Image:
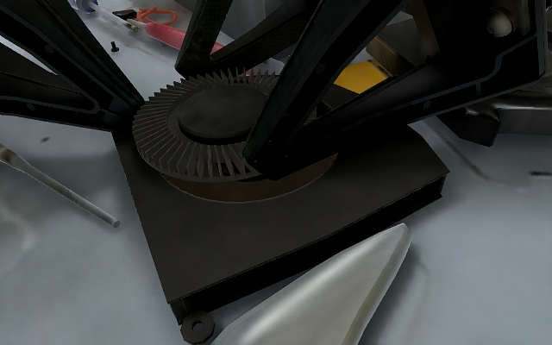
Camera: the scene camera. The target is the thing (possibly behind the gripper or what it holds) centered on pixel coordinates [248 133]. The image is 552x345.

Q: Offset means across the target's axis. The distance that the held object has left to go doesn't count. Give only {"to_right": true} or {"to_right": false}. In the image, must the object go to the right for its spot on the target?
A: {"to_right": true}
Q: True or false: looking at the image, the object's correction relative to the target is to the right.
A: True
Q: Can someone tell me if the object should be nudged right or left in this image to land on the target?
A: It should be nudged right.
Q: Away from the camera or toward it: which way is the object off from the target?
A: away
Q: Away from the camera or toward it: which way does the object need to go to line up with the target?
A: toward
